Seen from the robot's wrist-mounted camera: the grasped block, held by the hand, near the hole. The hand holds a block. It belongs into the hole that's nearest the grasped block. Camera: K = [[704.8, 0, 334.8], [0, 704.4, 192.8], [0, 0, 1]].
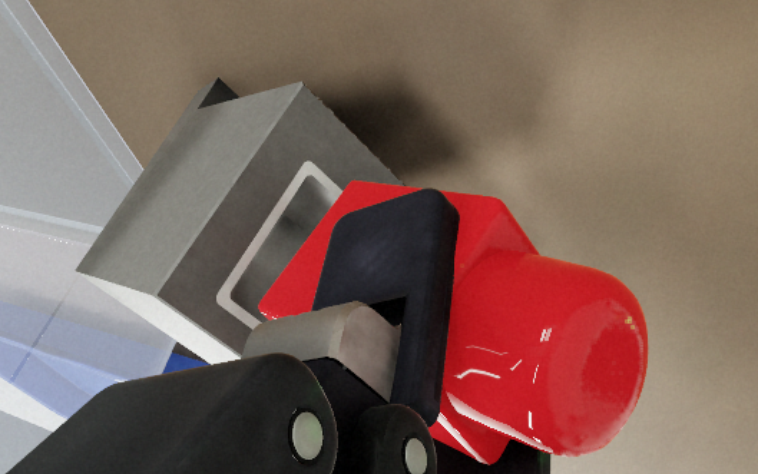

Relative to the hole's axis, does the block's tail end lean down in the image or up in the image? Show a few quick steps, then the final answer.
Leading end at [352, 289]
50 mm back along its center line: [567, 358]
If it were straight, that would be at [558, 325]
The difference has a component of 31.4 px down in the image
At about 7.11 px/mm, that's 31.4 / 7.11 = 4.4 mm
Its tail end leans asin(4.4 / 50) = 5° that way, so its leading end points up in the image
Answer: Down
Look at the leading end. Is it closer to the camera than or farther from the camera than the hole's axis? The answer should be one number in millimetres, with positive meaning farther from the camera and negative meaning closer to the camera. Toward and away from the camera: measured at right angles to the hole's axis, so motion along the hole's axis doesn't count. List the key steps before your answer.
Leading end at [352, 289], hole at [320, 275]
Gap along the axis ≈ 17.7 mm
Pushed straight in, it lands at [305, 280]
Its miss has a component of 14.0 px closer to the camera
Scale that way ≈ 3.77 px/mm
Offset = 14.0 / 3.77 = 3.7 mm
Answer: -3.7
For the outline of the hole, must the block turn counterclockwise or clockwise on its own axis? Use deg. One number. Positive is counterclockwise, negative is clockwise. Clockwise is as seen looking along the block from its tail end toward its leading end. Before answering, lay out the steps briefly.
Across its leading end, its midline runs from [306, 354] to [395, 228]
Matched to the hole, that would run from [309, 357] to [392, 225]
So it's rolled about 4° clockwise
Answer: +4
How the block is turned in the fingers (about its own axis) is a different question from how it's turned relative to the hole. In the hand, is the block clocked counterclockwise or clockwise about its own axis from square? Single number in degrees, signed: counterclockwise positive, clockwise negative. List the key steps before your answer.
Across its leading end, its midline runs from [306, 354] to [395, 228]
Square in the fingers, that would run from [307, 356] to [394, 226]
So it's rolled about 2° clockwise
Answer: -2
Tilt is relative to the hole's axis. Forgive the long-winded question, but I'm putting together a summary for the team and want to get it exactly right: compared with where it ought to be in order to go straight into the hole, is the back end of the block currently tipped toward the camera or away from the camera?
Away
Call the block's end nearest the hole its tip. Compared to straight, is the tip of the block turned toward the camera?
Yes
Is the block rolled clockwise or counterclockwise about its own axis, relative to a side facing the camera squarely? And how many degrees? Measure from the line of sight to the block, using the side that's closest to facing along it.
23° clockwise
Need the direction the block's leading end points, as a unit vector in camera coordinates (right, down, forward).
[-0.60, -0.09, 0.80]
